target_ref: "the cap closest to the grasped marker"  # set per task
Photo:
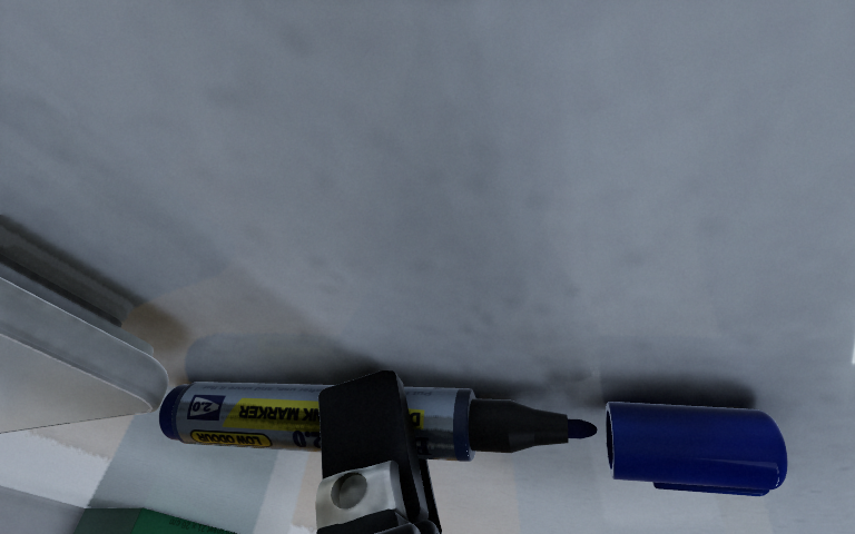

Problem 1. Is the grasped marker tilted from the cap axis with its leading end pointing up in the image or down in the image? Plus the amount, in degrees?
0.7 degrees up

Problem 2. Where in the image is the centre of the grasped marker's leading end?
[597, 429]

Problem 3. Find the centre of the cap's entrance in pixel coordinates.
[609, 439]

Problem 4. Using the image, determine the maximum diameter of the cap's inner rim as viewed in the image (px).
60

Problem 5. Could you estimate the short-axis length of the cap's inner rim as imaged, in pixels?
6

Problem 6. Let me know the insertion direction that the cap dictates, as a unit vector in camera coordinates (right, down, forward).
[0.97, -0.03, -0.25]

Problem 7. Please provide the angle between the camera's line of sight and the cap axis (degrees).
84.5

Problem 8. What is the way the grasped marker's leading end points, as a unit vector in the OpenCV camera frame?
[0.97, -0.04, -0.25]

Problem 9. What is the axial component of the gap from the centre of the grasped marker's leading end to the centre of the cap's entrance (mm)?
2.7

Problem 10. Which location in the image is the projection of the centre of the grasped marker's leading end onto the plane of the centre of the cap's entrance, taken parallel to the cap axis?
[609, 430]

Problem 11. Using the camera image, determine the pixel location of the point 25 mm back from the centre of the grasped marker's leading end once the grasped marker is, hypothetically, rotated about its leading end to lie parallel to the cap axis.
[495, 424]
